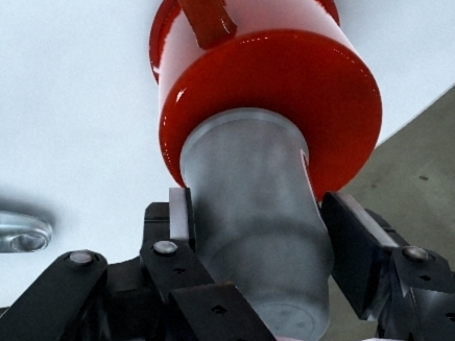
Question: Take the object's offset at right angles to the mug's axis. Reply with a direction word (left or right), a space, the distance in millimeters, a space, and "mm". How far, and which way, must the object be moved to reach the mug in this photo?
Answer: right 10.3 mm
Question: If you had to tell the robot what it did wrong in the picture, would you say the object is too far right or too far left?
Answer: I'd say it's too far left.
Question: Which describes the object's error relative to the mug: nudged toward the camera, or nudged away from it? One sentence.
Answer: It's nudged away from the camera.
